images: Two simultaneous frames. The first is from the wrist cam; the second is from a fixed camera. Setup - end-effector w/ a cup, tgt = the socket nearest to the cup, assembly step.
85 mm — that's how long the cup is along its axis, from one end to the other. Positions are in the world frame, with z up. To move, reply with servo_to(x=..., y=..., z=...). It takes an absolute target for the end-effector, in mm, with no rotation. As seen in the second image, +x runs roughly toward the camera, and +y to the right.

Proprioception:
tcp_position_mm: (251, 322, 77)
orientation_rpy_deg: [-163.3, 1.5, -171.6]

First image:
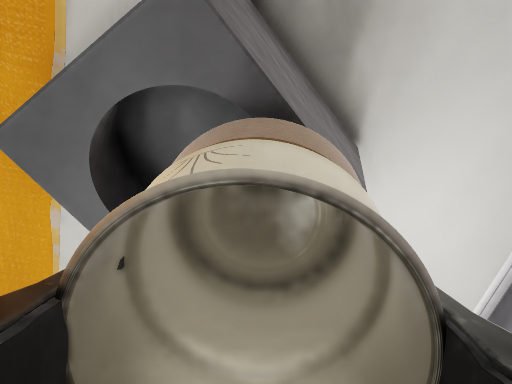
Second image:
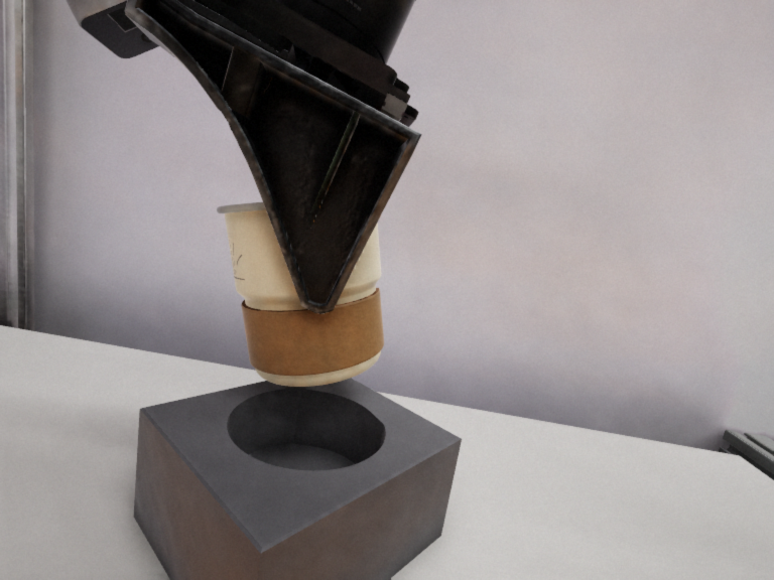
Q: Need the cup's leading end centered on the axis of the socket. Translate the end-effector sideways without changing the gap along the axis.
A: servo_to(x=282, y=325, z=77)

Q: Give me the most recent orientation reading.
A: [-163.3, 1.5, -171.6]
